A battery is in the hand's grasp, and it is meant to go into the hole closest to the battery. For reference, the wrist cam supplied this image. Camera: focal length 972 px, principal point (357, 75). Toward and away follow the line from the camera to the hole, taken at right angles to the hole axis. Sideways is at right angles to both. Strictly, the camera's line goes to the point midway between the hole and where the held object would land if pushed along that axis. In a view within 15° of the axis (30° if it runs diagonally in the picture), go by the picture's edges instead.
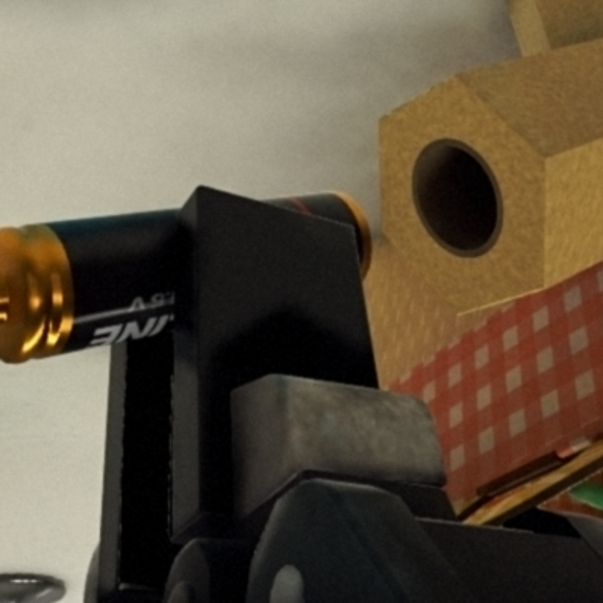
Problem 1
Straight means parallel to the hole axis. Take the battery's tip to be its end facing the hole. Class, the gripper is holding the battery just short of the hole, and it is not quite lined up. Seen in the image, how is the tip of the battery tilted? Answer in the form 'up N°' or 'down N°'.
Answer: down 8°
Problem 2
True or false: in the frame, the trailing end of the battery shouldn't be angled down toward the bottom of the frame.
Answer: False
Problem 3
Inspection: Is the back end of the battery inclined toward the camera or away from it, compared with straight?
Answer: The back end is inclined 5° toward the camera.
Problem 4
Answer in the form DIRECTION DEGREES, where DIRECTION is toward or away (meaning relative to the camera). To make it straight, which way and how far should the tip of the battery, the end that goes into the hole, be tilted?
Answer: toward 5
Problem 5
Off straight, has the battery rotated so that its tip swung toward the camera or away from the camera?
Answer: Away from the camera
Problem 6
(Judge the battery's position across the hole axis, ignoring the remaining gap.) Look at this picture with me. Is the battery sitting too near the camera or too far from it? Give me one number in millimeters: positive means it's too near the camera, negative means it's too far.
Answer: +3.9 mm
